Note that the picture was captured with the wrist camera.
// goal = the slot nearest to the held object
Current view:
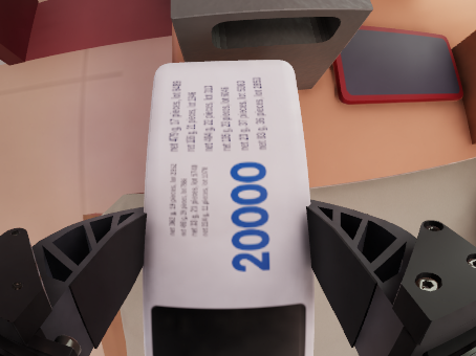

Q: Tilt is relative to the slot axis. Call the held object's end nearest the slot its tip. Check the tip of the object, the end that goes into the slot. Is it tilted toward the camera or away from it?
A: Away from it
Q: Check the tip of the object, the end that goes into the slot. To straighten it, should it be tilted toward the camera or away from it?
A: Toward the camera
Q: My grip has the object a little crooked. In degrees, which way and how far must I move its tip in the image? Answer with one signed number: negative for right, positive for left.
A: 2.8°
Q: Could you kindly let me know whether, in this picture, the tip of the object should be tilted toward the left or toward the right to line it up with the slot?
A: The tip should be tilted toward the left.
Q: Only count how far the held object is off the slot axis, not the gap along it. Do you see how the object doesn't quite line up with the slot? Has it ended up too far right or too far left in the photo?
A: It's ended up too far left.
